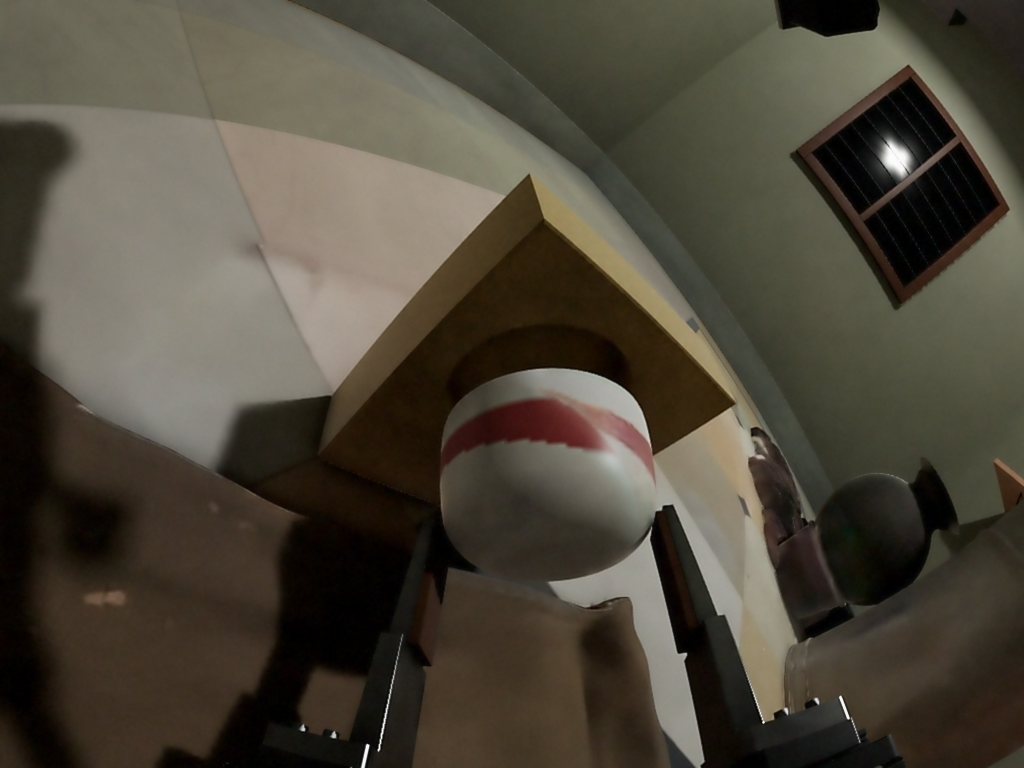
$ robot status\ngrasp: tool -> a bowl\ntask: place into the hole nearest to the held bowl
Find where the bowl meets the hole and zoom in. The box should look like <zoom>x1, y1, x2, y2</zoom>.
<zoom>310, 210, 740, 640</zoom>
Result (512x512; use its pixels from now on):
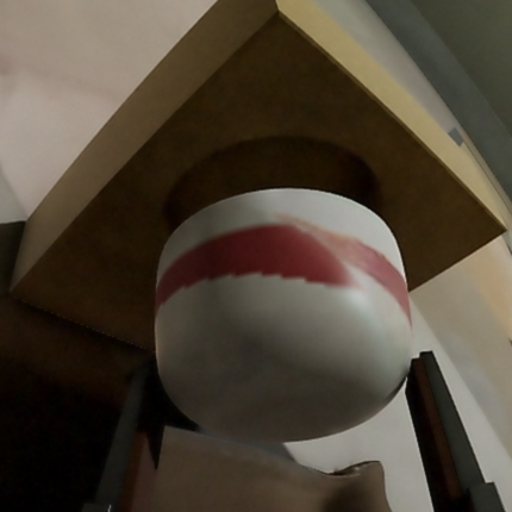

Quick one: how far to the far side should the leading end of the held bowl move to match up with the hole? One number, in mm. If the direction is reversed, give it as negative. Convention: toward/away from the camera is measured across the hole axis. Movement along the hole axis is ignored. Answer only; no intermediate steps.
-0.5
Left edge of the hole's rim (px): (164, 240)
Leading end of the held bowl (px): (279, 272)
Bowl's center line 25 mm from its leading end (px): (284, 340)

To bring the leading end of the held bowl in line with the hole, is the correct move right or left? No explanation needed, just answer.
Right

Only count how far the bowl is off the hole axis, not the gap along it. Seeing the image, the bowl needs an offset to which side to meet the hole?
The right
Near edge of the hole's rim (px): (260, 137)

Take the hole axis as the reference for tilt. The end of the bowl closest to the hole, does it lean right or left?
It leans right.
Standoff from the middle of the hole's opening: 20.7 mm
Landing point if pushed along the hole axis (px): (272, 225)
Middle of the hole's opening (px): (274, 224)
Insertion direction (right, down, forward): [-0.07, -0.72, 0.69]
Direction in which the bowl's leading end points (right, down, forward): [-0.01, -0.72, 0.69]
